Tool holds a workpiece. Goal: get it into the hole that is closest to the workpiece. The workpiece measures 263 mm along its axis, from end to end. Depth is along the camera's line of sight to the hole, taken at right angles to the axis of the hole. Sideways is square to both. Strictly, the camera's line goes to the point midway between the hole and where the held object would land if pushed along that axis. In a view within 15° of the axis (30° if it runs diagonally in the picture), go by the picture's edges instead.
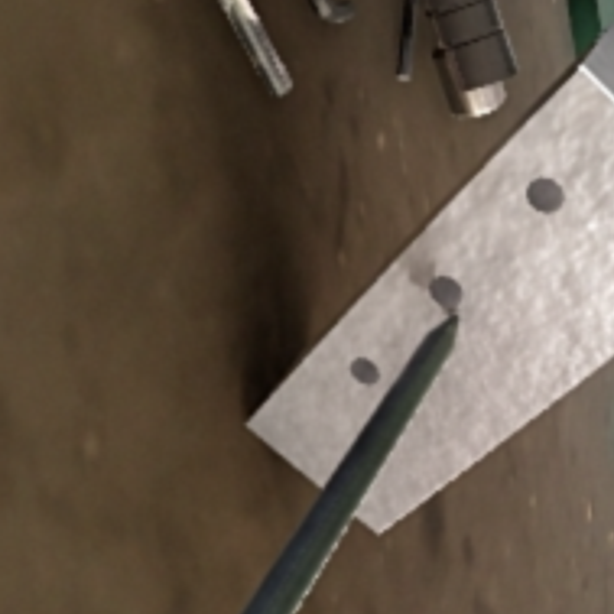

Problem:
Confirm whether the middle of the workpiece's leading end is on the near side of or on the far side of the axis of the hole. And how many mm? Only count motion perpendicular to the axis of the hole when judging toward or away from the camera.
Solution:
Far side, 3.9 mm
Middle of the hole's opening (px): (446, 291)
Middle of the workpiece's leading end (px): (454, 319)
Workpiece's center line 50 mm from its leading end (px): (340, 498)
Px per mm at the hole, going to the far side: 4.4
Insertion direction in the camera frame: [0.30, -0.54, 0.78]
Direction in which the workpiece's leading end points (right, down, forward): [0.31, -0.54, 0.79]
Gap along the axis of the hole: 0.3 mm
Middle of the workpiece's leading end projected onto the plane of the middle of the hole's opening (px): (455, 318)
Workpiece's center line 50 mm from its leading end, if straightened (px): (342, 501)
